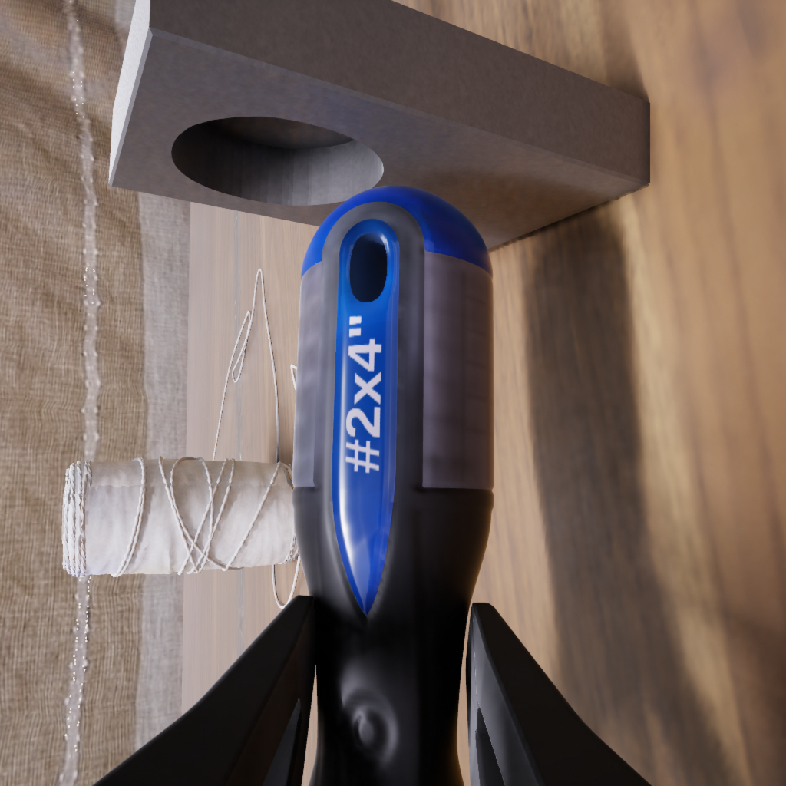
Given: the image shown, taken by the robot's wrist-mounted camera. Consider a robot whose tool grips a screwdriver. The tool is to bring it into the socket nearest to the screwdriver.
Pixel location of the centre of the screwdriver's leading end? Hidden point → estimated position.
[397, 200]
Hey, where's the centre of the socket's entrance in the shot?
[279, 168]
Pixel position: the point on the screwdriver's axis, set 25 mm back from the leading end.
[394, 332]
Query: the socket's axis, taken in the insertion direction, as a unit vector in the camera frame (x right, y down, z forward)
[0.03, -1.00, 0.07]
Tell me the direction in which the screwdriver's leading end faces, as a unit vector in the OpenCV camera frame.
[0.02, -0.98, 0.17]
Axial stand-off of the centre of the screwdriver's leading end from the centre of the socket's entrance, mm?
5.8 mm
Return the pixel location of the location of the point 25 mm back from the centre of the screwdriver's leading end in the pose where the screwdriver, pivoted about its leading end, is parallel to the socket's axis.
[393, 335]
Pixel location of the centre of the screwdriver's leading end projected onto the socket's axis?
[278, 198]
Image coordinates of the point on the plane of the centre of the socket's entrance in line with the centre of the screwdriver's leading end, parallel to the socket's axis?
[398, 169]
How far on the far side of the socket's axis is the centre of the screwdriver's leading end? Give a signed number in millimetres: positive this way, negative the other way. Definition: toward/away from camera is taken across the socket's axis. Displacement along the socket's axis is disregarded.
-3.1
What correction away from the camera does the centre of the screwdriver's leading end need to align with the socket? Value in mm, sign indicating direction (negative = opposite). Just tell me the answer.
3.1
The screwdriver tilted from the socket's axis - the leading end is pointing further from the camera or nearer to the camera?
further
